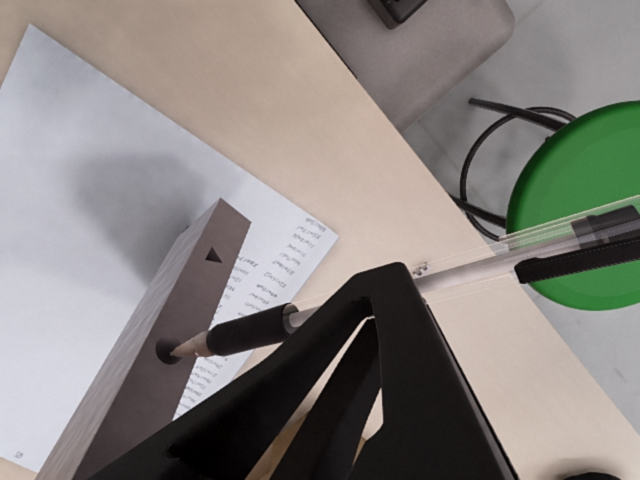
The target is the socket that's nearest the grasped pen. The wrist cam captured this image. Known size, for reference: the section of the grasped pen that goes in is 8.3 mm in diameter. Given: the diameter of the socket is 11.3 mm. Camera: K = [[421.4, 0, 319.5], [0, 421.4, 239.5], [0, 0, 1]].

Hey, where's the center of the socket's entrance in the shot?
(169, 349)
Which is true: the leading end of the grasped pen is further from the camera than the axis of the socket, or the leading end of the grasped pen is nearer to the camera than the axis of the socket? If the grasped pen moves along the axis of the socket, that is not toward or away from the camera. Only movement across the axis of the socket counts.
nearer
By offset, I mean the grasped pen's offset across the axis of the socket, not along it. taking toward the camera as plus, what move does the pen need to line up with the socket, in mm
-7.5 mm
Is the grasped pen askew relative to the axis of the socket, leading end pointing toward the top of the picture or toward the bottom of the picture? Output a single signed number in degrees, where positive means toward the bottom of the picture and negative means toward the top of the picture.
-13
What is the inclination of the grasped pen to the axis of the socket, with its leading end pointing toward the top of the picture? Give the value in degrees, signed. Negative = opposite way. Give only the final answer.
+13
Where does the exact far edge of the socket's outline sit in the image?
(180, 342)
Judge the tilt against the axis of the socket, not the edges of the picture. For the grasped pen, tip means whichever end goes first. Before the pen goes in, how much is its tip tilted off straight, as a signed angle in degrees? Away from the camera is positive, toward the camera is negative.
-3°
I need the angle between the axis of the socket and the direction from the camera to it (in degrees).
35 degrees
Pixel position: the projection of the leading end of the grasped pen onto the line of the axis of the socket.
(183, 340)
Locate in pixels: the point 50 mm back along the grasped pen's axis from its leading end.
(284, 323)
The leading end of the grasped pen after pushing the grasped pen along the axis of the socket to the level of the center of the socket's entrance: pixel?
(156, 363)
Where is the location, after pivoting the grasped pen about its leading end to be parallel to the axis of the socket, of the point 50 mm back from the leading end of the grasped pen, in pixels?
(260, 293)
